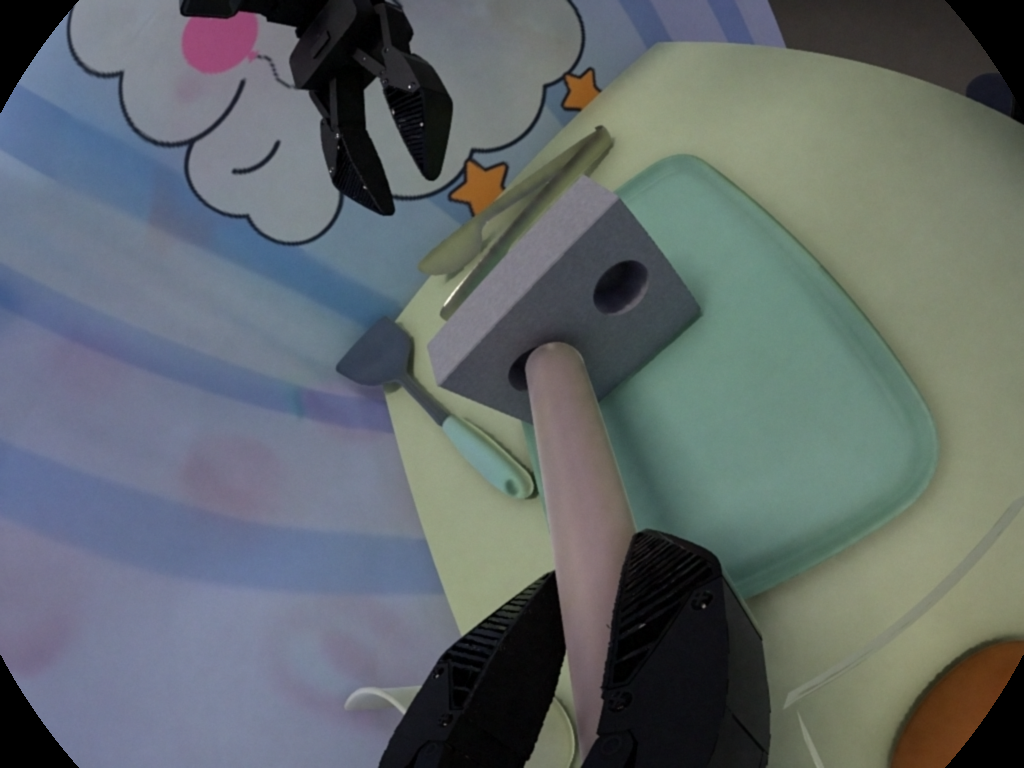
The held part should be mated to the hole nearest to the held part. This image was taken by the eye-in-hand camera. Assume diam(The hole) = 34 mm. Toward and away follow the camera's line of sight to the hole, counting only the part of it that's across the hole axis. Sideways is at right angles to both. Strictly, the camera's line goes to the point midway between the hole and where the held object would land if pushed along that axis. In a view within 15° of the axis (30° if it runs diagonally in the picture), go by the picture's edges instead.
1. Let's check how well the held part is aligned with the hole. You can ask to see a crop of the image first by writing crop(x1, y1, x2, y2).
crop(450, 280, 700, 530)
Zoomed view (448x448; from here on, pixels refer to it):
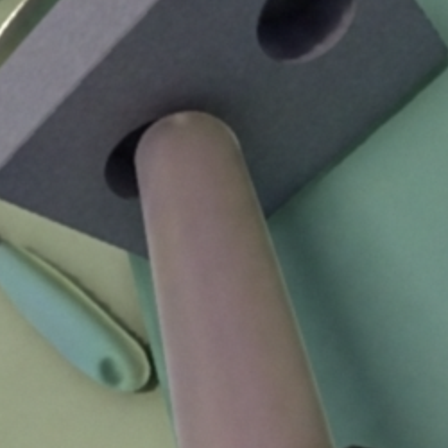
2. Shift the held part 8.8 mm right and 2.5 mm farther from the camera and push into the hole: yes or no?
No. That move goes the wrong way. Swing the held part's tail end 10° right and 12° farther from the camera, pivoting on its leading end. Move the held part 8.8 mm left and 2.5 mm farther from the camera. Then push it straight in.
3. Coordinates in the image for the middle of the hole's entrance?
(158, 161)
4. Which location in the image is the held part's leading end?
(186, 151)
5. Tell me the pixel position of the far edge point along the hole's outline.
(176, 192)
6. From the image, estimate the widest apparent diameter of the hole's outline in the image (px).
112
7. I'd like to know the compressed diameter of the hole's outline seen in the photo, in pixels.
75
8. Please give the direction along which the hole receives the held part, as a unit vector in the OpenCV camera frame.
[-0.31, -0.68, 0.66]
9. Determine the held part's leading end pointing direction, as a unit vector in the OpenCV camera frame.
[-0.07, -0.64, 0.77]
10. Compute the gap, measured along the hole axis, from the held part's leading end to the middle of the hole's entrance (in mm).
4.0
